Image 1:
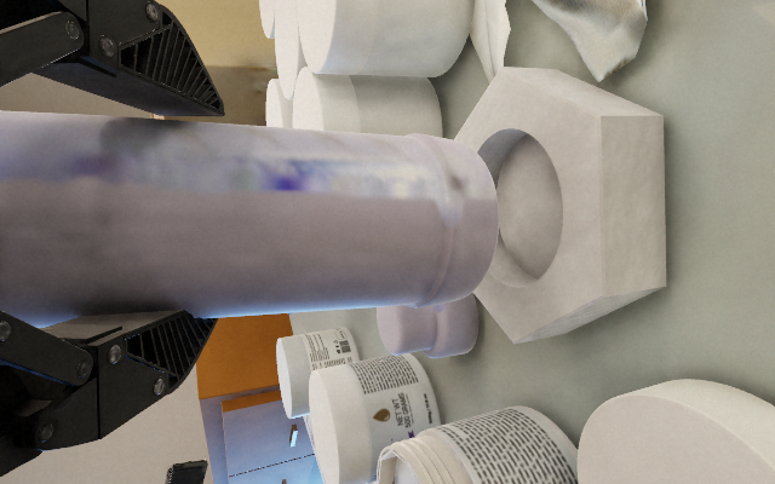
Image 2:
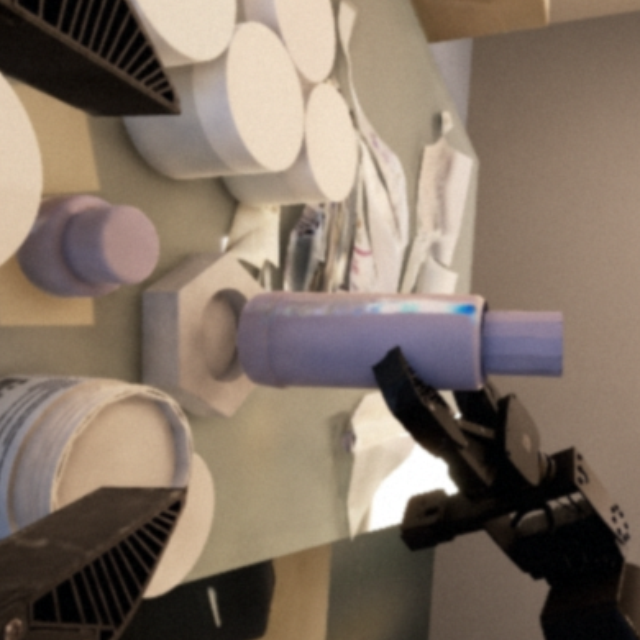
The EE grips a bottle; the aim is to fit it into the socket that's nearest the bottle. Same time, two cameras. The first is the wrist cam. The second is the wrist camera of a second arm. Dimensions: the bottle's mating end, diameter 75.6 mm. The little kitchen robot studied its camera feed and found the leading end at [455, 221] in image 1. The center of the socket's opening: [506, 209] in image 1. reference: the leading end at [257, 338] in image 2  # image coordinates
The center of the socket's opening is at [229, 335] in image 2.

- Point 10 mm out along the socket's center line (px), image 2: [239, 335]
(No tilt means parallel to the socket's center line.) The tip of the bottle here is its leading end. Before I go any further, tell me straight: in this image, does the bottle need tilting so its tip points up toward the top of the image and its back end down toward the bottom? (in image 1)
Yes
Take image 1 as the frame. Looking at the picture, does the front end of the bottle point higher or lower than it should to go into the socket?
lower
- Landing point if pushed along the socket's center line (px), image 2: [227, 337]
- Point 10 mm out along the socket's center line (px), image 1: [489, 210]
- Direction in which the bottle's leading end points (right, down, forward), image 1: [0.91, -0.02, 0.41]
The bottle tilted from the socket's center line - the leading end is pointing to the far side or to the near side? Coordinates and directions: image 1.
Far side
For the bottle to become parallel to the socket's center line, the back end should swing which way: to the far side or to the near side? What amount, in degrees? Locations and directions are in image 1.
Far side, 3°
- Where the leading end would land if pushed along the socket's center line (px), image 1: [507, 216]
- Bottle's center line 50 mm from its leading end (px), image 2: [317, 339]
